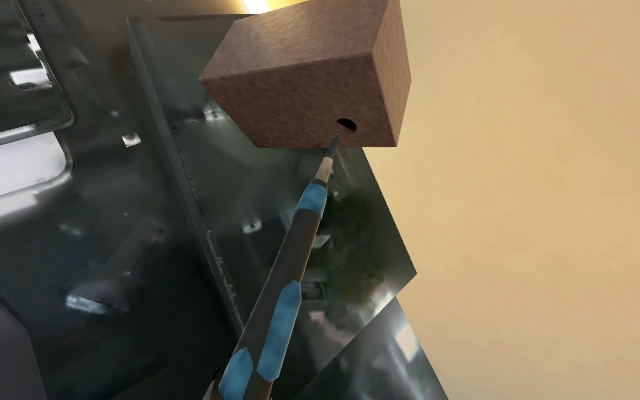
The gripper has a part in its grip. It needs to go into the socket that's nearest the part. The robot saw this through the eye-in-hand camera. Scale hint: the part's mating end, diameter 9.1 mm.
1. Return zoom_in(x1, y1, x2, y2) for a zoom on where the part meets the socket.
zoom_in(280, 90, 410, 220)
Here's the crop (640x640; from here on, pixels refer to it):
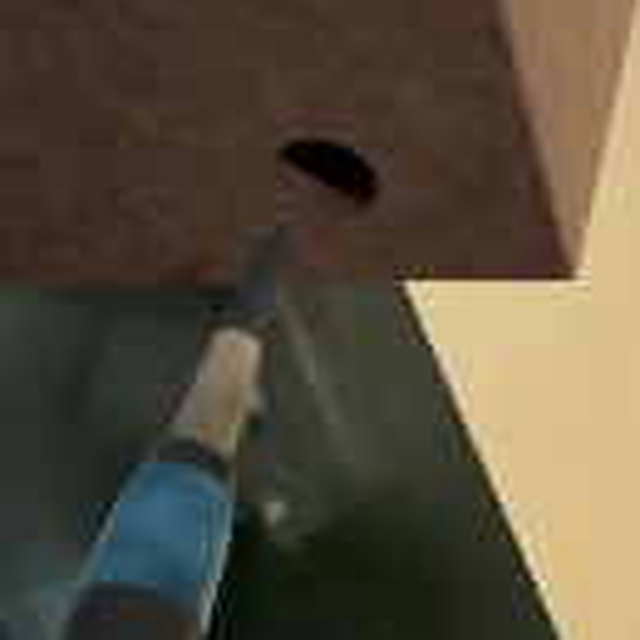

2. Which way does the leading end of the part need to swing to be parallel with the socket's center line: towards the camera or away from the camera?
towards

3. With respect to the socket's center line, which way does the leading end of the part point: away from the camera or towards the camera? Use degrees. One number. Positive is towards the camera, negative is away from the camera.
-5.7

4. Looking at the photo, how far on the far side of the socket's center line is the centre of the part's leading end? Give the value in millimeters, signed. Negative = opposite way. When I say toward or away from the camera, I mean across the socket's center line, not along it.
-3

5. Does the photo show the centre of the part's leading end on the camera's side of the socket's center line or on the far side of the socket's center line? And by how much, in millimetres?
3 mm to the camera's side

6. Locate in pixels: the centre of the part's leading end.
(281, 224)

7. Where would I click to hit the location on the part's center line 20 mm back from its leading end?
(225, 378)

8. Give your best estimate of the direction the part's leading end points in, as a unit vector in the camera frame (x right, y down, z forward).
[0.29, -0.83, 0.48]

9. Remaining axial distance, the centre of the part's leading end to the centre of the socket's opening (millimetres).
9 mm

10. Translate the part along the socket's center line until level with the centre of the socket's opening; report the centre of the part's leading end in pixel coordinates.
(305, 152)

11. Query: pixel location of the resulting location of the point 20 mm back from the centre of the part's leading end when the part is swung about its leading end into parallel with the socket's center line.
(227, 391)

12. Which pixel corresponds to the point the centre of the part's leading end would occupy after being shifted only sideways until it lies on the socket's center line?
(302, 248)
